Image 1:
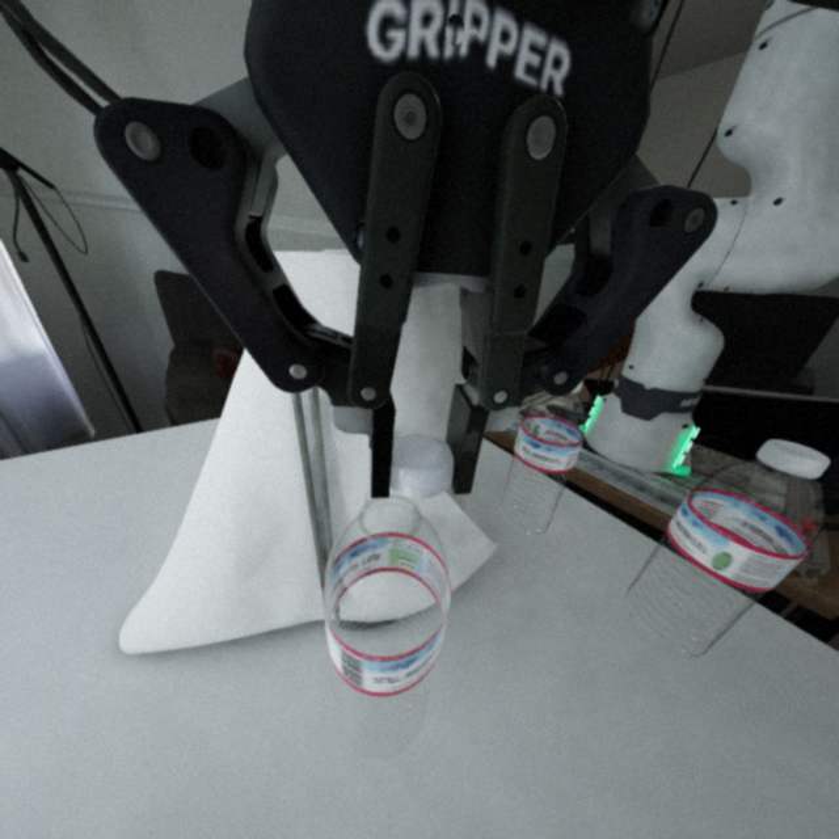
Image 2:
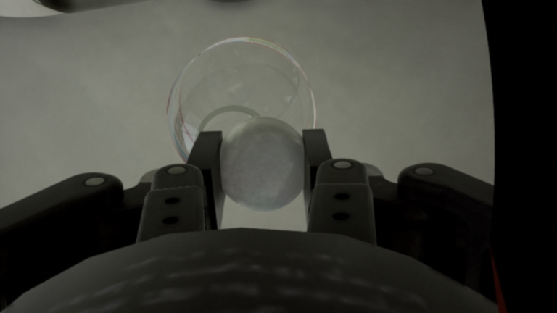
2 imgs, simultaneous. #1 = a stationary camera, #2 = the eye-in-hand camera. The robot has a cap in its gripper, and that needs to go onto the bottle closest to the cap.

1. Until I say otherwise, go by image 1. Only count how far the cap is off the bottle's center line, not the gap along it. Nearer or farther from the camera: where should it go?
nearer
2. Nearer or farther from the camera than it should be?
farther
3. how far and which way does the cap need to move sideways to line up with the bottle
10.5 mm left
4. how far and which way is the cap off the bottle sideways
10.5 mm right
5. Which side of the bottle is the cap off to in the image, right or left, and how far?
Right, 10.5 mm
